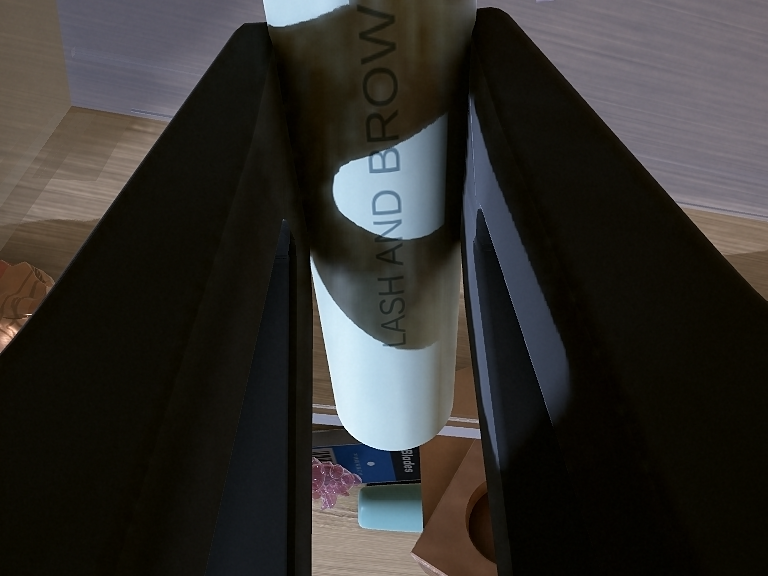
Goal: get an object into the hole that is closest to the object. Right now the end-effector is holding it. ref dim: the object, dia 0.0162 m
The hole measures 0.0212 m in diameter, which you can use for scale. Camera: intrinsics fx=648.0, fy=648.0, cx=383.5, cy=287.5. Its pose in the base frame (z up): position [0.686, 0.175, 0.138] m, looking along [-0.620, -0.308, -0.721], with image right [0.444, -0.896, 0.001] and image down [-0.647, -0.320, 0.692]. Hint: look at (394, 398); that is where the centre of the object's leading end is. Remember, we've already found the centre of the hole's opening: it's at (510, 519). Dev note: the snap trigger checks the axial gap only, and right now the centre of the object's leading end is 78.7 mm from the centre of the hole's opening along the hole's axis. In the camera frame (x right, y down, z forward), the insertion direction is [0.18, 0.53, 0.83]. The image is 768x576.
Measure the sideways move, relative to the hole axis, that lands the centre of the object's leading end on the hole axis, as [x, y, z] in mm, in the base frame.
[8.8, -11.5, -0.3]
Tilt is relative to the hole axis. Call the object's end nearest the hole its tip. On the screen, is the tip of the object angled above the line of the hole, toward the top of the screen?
No
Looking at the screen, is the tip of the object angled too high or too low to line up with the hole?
Too low
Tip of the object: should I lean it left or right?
Right.
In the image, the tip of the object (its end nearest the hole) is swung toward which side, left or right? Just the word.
left
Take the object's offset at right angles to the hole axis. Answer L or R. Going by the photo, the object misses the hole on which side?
L
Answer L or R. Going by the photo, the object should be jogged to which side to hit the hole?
R
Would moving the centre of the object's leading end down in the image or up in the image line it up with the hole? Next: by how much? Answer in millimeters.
Up, 1 mm
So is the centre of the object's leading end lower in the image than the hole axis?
Yes
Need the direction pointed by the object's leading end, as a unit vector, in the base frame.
[-0.87, -0.48, -0.10]
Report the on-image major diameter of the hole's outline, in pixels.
95 px
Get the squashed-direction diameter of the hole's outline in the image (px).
89 px
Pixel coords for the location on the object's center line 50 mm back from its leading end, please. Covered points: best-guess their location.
(374, 76)
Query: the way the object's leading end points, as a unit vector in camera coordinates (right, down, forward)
[0.04, 0.65, 0.76]
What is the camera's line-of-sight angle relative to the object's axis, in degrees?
31°
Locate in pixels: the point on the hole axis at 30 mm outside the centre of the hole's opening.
(507, 484)
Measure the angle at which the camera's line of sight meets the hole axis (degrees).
13°
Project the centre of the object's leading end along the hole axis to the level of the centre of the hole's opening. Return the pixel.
(449, 526)
